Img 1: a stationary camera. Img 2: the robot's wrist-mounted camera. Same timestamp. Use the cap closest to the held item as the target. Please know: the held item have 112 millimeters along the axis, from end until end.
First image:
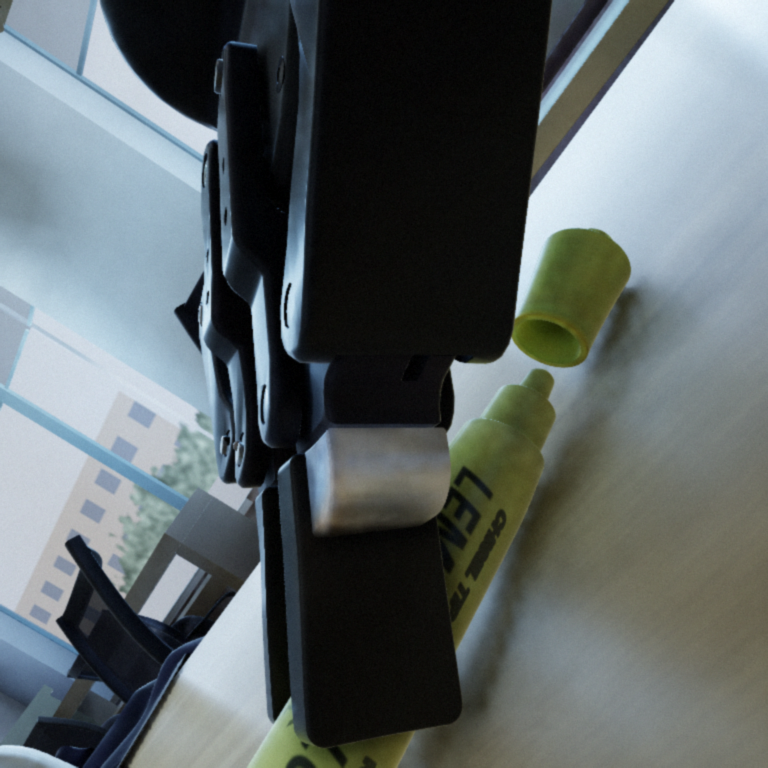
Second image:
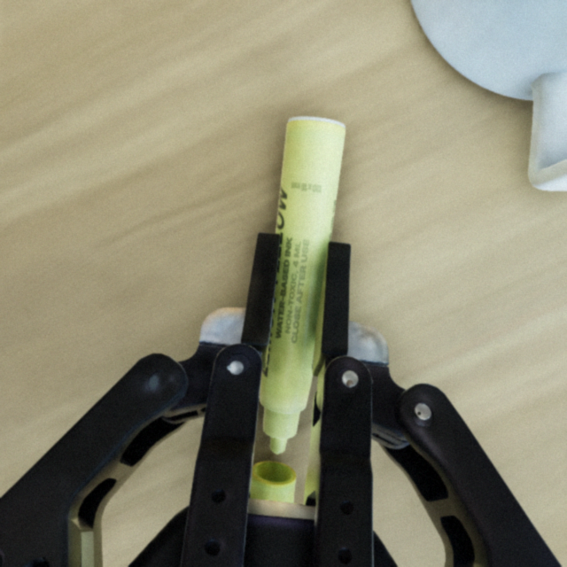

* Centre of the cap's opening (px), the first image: (547, 342)
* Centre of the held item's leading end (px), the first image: (546, 369)
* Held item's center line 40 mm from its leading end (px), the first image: (447, 544)
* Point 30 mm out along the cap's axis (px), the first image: (486, 471)
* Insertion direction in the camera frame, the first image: [0.45, -0.78, 0.44]
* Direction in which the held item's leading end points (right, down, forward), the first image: [0.51, -0.73, 0.46]
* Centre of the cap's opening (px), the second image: (273, 472)
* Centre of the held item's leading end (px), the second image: (276, 454)
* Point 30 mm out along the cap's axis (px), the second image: (285, 388)
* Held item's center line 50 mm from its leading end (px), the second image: (293, 316)
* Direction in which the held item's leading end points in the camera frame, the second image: [-0.11, 0.98, 0.16]
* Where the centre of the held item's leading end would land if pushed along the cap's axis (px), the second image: (274, 469)
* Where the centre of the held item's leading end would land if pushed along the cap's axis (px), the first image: (556, 348)

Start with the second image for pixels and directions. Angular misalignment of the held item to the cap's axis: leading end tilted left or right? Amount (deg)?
Right, 1.1°

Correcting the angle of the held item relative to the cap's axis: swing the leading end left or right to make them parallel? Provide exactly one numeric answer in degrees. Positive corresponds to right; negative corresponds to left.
-1.1

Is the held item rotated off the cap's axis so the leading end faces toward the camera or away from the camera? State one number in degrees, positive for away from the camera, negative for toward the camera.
4.4

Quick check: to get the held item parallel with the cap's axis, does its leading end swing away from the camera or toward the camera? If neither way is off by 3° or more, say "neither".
Toward

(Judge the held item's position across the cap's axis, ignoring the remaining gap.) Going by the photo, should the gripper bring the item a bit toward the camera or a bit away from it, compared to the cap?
A bit toward the camera, 2 mm.

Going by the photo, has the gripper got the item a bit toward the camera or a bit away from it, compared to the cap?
A bit away from the camera, 2 mm.

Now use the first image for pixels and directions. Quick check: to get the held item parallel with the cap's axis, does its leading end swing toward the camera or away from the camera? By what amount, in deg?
Toward, 2.7°

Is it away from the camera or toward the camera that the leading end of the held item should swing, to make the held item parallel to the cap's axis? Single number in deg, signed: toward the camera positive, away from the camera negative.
2.7
